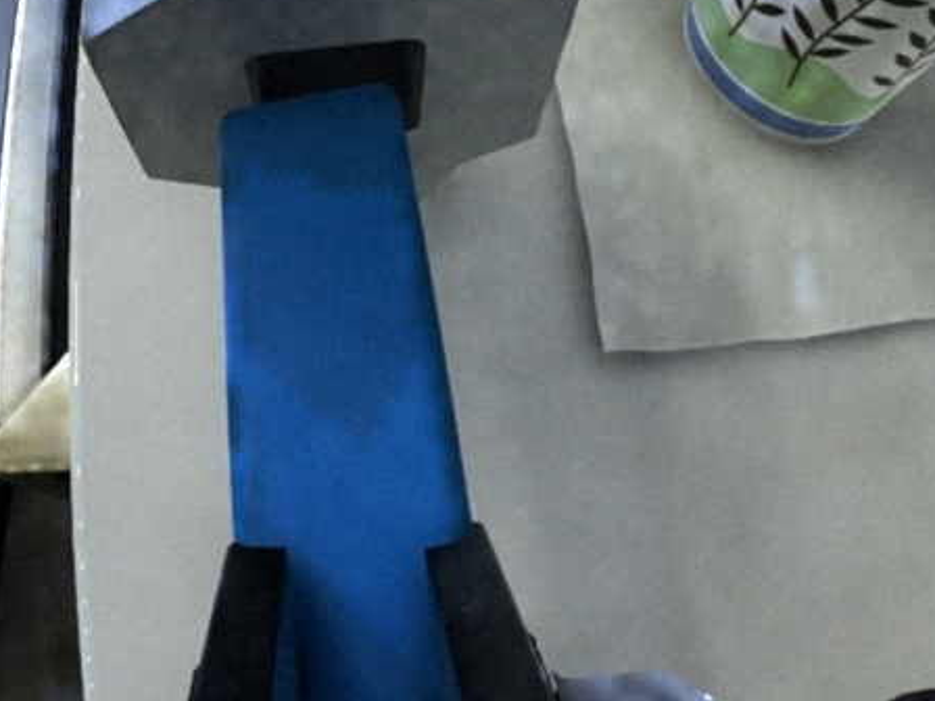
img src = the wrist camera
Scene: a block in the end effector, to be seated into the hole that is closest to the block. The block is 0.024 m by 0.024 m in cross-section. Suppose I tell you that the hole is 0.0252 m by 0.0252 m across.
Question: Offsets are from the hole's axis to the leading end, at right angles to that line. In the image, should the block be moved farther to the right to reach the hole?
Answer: Yes
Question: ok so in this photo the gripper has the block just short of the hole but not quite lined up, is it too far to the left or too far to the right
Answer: too far to the left
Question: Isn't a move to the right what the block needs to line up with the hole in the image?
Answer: Yes
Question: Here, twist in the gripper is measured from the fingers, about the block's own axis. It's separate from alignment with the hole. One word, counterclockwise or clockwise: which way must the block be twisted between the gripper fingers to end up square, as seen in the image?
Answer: clockwise
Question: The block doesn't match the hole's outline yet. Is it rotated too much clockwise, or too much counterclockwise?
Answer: It's rotated too much counterclockwise.
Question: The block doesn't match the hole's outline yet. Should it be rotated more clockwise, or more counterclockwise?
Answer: It should be rotated more clockwise.
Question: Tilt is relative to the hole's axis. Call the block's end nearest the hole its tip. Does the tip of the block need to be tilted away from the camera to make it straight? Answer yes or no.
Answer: no
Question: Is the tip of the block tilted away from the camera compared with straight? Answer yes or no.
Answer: yes
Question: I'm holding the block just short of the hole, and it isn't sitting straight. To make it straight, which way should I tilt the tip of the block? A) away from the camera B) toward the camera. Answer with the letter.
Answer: B
